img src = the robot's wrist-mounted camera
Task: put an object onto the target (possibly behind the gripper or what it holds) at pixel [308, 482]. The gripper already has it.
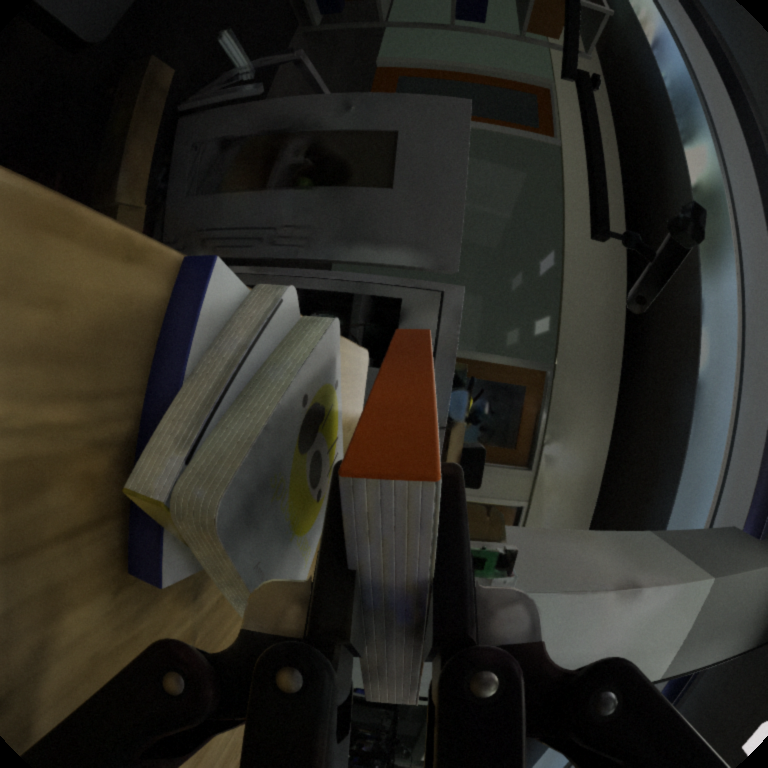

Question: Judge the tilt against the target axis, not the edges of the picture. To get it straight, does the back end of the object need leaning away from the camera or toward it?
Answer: Away from the camera
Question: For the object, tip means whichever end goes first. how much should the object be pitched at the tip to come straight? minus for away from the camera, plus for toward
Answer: +2.6°
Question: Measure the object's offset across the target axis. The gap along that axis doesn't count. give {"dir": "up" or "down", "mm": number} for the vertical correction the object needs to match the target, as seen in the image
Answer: {"dir": "up", "mm": 2}
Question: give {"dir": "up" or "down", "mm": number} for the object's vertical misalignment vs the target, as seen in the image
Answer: {"dir": "down", "mm": 2}
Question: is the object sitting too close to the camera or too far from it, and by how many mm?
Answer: too close to the camera, 14 mm
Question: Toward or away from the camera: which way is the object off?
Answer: Toward the camera
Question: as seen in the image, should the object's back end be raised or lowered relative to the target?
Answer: it should be lowered.
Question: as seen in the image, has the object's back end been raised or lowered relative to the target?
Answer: it's been raised.
